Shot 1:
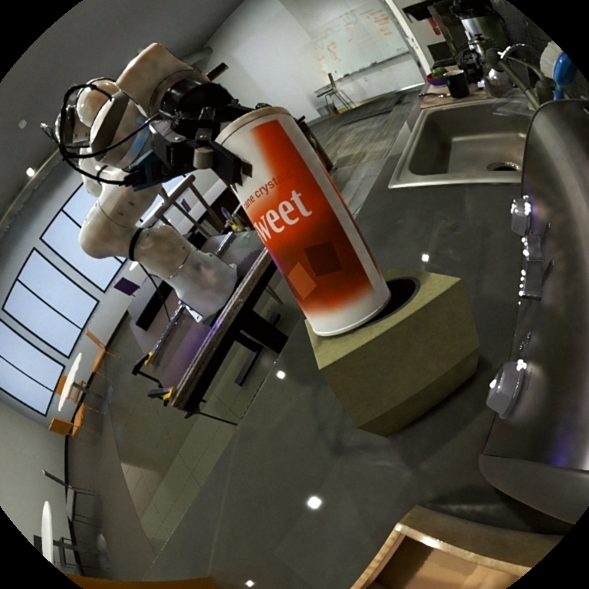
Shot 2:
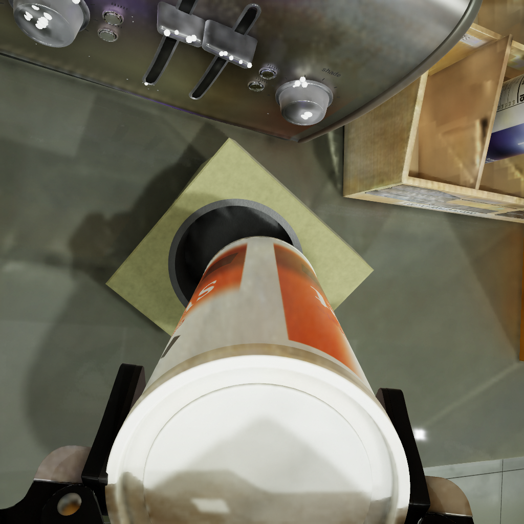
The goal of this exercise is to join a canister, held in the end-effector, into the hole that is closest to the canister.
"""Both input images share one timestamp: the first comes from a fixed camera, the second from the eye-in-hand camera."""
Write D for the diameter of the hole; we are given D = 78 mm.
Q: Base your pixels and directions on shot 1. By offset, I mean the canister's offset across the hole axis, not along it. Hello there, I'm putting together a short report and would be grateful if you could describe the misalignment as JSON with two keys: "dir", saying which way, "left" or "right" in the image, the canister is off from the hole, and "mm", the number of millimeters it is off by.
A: {"dir": "left", "mm": 23}
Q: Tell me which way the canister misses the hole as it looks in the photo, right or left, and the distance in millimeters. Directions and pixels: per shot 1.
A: Left, 23 millimeters
